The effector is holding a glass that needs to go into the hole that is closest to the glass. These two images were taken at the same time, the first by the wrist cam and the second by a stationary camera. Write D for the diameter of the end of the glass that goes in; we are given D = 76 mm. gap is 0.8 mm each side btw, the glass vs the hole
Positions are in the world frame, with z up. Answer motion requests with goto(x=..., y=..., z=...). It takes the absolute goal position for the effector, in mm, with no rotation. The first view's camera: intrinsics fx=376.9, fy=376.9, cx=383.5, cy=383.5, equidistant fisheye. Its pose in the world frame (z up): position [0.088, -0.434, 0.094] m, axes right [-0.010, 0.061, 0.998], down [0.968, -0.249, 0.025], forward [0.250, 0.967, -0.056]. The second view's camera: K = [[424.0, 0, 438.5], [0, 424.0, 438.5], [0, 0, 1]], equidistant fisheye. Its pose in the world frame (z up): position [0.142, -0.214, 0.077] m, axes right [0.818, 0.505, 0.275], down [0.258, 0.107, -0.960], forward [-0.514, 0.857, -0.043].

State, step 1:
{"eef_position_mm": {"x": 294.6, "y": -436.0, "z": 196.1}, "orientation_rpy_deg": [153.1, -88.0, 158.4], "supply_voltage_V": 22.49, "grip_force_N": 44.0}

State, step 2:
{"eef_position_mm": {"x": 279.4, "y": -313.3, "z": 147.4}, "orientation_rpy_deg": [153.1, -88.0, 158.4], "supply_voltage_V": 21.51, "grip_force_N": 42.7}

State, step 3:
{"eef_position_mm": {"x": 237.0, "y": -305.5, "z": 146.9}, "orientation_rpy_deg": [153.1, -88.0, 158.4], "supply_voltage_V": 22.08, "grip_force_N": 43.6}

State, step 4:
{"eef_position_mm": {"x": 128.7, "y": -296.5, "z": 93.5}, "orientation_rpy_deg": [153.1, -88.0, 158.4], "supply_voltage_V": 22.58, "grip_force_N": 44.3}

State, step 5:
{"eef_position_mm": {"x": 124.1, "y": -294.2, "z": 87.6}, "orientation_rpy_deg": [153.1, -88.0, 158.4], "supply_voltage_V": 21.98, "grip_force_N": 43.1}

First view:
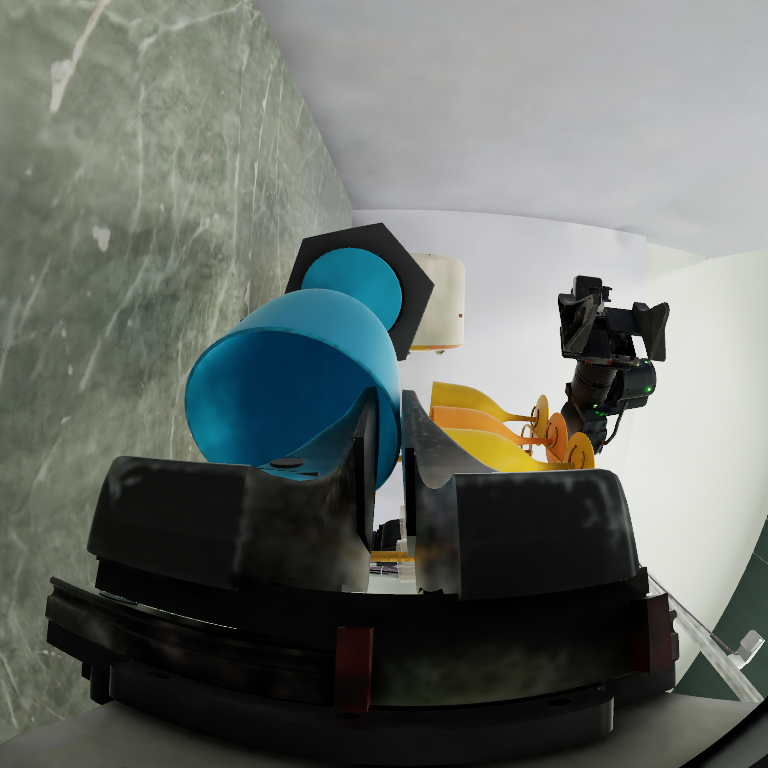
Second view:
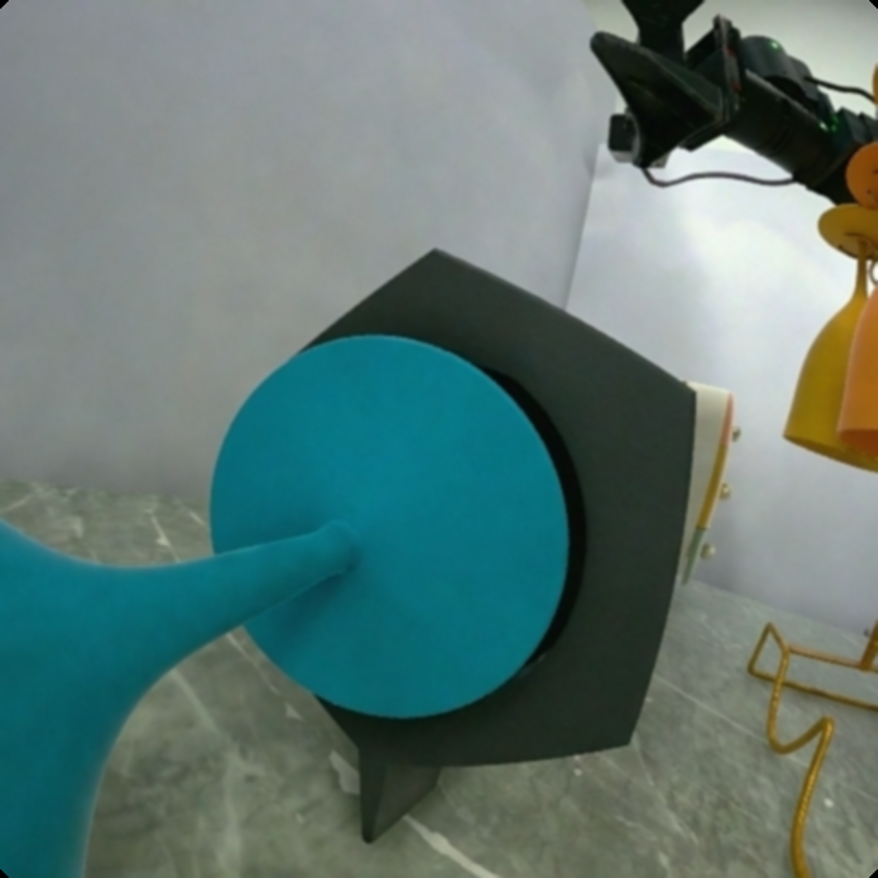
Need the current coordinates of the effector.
{"x": 124.1, "y": -294.2, "z": 87.6}

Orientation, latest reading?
[153.1, -88.0, 158.4]
